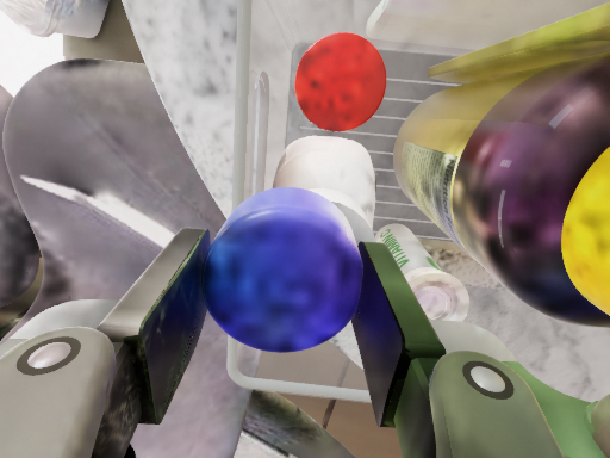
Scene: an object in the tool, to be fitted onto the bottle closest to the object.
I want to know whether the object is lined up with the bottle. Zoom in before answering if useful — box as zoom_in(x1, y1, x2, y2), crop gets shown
zoom_in(100, 120, 370, 390)
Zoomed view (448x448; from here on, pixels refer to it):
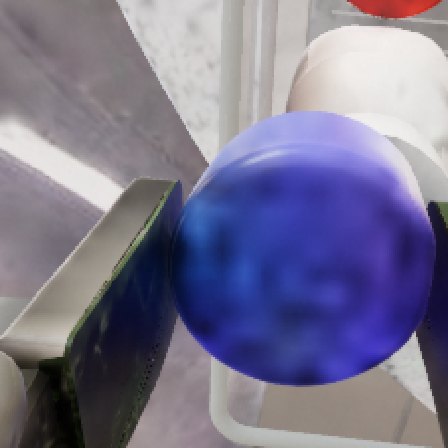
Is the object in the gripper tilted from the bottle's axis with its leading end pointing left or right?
left
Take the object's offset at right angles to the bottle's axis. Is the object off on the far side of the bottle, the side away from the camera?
No
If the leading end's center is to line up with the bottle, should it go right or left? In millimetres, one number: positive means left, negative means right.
-9
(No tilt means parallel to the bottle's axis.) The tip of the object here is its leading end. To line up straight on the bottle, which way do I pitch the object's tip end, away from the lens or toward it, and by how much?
Away from the lens, 5.1°
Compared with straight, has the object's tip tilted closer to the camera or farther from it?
Closer to the camera.
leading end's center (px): (308, 224)
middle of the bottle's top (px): (361, 232)
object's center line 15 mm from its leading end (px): (304, 275)
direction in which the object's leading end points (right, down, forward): [-0.01, -0.41, 0.91]
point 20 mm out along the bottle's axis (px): (360, 289)
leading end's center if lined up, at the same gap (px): (361, 244)
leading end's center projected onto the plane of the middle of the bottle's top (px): (311, 213)
